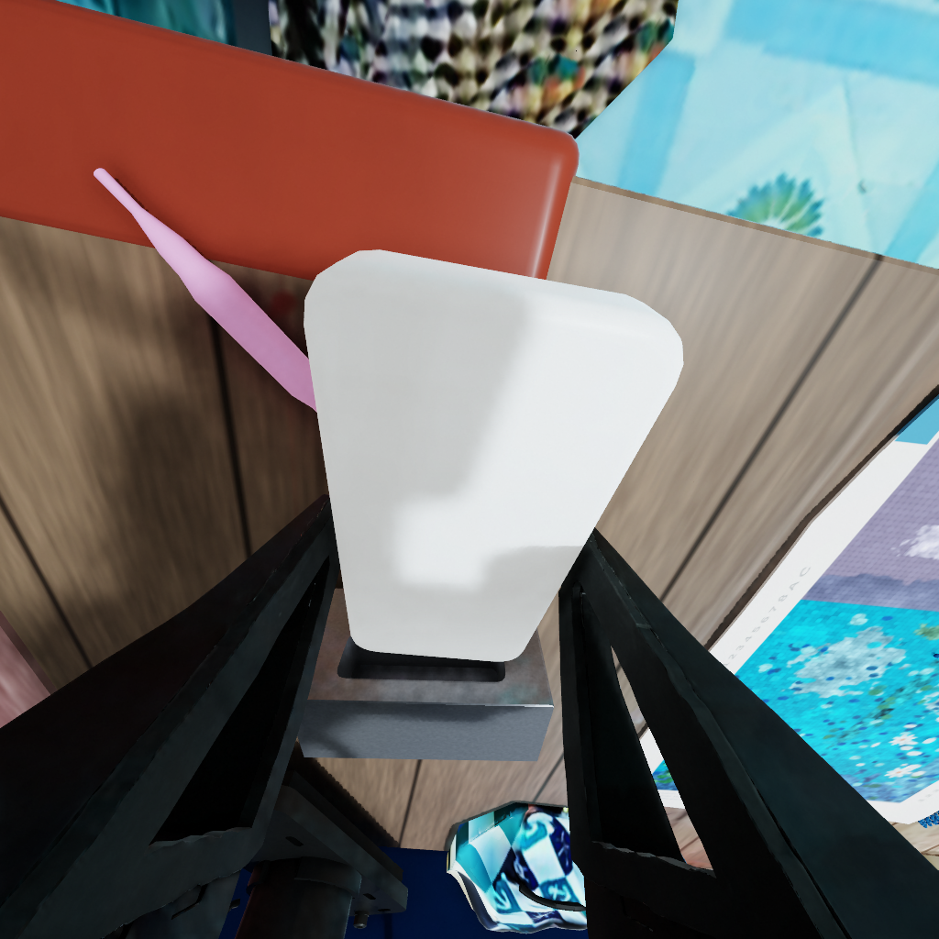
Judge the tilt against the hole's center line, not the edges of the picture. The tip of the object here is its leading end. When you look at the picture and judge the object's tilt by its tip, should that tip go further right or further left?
The tip should go further right.

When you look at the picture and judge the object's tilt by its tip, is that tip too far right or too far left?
The tip is too far left.

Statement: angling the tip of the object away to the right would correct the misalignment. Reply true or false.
true

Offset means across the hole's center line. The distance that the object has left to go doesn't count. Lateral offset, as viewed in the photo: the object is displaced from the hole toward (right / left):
Right

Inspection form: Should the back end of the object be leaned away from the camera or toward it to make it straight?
The back end should be leaned 12.9° away from the camera.

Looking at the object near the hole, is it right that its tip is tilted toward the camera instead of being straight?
No

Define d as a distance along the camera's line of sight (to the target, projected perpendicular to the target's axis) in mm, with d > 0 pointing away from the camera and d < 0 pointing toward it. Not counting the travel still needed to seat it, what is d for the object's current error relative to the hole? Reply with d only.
2.4

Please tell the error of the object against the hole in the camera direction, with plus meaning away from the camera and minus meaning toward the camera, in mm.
+2.4 mm

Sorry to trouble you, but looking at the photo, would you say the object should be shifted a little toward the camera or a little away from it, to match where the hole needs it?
toward
